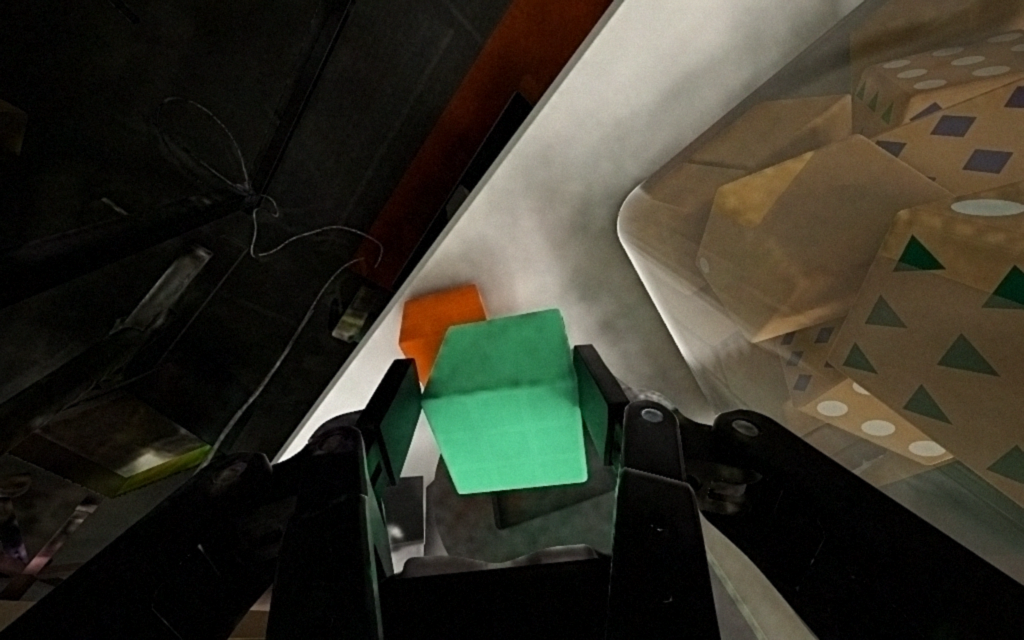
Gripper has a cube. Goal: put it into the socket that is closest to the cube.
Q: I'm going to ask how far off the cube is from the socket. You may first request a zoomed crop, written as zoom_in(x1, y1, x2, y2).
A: zoom_in(370, 290, 660, 580)
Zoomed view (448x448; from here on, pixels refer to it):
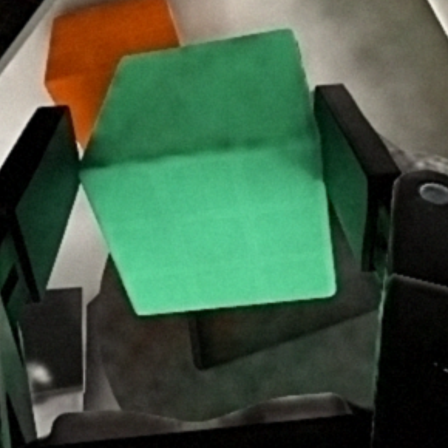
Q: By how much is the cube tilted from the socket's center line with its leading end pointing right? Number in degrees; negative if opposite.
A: -5
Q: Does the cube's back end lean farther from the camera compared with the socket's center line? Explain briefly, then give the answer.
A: Leading end at (233,231)
50 mm back along its center line: (199,115)
If it were straight, that would be at (188,128)
The difference has a component of 8.4 px farther from the camera
At about 2.34 px/mm, that's 8.4 / 2.34 = 3.6 mm
Its back end leans asin(3.6 / 50) = 4° that way, so its leading end points closer to the camera
Answer: yes
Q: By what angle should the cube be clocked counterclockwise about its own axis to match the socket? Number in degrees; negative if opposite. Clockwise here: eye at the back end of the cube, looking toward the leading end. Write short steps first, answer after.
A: Across its leading end, its midline runs from (150,241) to (321,220)
Matched to the socket, that would run from (149,256) to (316,206)
So it's rolled about 12° clockwise
Answer: 12
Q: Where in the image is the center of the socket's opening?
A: (267,253)
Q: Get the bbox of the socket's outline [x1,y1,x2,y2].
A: [173, 163, 392, 374]
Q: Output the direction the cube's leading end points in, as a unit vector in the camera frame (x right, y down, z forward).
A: [0.21, 0.85, 0.48]
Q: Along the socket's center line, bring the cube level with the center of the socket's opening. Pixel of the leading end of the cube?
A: (245,259)
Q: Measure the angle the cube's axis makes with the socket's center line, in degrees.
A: 6
